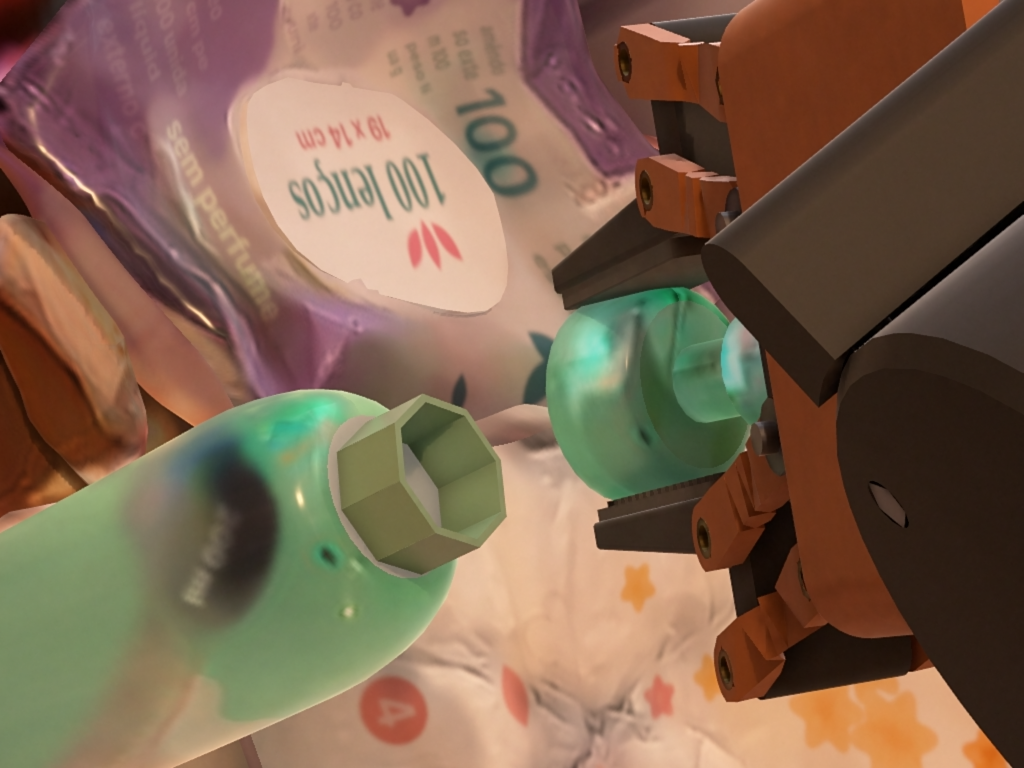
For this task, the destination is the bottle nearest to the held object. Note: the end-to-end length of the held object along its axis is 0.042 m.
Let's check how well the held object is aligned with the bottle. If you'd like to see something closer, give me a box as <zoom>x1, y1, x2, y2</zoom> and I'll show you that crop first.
<zoom>270, 168, 870, 768</zoom>
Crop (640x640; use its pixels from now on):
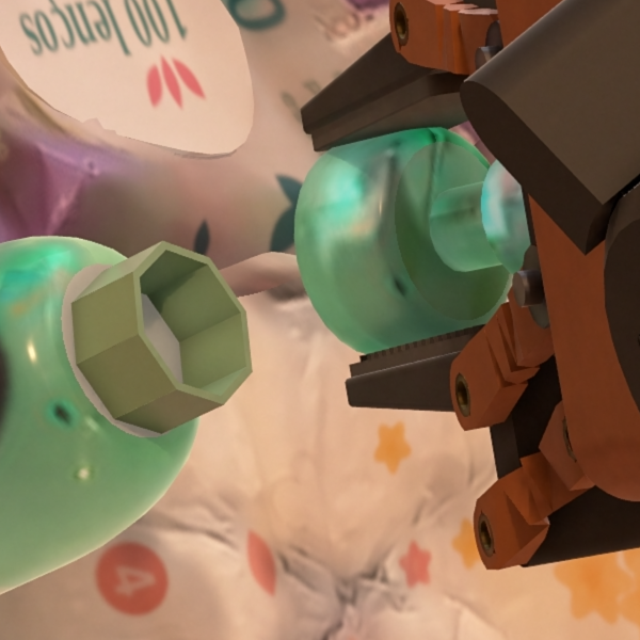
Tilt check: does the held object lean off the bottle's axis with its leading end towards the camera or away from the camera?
Away
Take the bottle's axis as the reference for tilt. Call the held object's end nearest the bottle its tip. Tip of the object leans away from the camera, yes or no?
Yes
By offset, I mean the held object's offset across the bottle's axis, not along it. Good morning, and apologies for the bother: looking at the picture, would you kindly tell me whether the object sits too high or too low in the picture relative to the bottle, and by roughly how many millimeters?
Too low, by 1.6 mm
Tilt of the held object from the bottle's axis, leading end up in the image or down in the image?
Up
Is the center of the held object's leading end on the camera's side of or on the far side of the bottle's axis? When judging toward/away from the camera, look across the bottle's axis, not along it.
Far side
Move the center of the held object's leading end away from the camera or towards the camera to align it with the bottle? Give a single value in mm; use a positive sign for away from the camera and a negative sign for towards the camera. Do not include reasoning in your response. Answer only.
-1.5
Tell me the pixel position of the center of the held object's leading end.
[365, 249]
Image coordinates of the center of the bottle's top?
[193, 322]
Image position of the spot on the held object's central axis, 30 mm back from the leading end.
[515, 218]
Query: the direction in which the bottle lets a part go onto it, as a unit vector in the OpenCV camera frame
[-0.72, 0.36, 0.59]
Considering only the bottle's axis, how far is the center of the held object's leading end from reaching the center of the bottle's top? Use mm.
35.3 mm
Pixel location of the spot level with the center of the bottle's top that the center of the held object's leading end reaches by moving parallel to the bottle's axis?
[203, 328]
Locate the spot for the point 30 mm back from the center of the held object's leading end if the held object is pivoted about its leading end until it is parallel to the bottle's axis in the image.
[513, 178]
